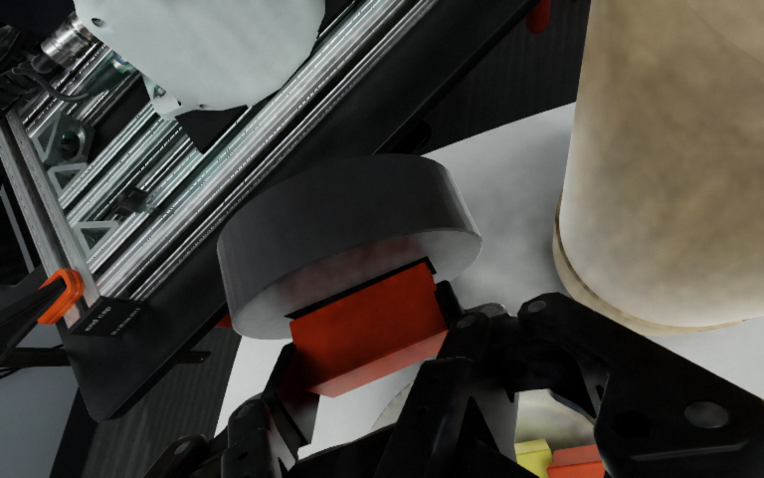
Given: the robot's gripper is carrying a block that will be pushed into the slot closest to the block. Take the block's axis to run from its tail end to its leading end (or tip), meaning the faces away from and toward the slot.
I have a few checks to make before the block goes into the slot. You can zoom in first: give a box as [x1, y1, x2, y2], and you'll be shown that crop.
[180, 120, 490, 430]
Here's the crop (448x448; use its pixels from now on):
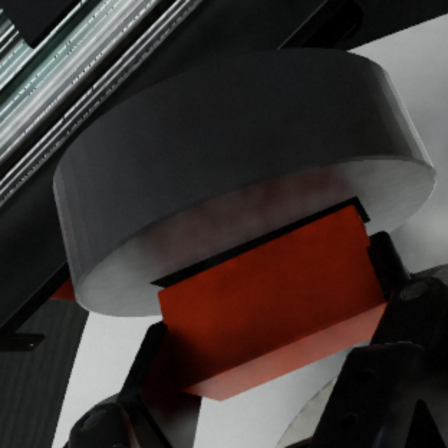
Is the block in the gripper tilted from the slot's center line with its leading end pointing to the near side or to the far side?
far side
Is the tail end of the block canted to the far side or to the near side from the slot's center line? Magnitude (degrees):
near side, 9°
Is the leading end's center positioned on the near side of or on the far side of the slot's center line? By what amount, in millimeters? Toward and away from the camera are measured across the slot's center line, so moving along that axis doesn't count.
near side, 2.2 mm
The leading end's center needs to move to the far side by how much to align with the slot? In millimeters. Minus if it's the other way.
2.2
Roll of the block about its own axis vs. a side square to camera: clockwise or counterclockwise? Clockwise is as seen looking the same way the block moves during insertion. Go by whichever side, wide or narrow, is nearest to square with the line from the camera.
counterclockwise
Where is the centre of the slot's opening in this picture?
(266, 250)
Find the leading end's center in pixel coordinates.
(268, 262)
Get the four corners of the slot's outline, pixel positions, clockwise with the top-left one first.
(148, 283), (356, 195), (371, 221), (191, 295)
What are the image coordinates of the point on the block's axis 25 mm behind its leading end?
(296, 345)
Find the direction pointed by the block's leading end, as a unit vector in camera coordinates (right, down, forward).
[-0.31, -0.80, 0.52]
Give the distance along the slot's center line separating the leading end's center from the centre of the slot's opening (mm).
4.4 mm
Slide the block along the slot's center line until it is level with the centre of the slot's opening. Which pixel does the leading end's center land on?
(264, 248)
